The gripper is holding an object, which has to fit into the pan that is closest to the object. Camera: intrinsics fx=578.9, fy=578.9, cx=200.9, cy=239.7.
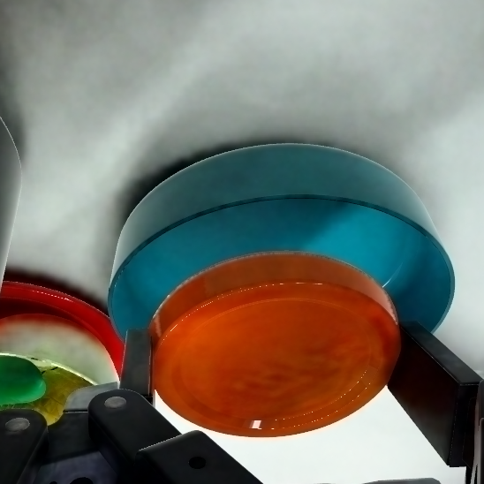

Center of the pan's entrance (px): [276, 314]
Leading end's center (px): [268, 338]
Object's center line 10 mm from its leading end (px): [274, 367]
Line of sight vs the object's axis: 52 deg
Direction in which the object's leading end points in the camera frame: [-0.07, -0.66, 0.75]
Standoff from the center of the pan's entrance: 22.0 mm
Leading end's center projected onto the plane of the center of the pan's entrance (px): [263, 279]

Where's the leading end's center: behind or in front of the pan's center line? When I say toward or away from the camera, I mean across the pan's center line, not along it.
In front

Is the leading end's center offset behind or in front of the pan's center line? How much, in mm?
20.0 mm in front

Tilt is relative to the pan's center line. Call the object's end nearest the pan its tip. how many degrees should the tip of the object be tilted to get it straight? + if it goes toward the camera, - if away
+6°

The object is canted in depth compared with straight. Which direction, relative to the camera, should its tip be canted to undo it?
Toward the camera

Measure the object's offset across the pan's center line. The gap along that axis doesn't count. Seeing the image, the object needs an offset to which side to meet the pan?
The right

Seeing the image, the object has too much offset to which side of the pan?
The left

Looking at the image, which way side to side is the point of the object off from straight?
Left
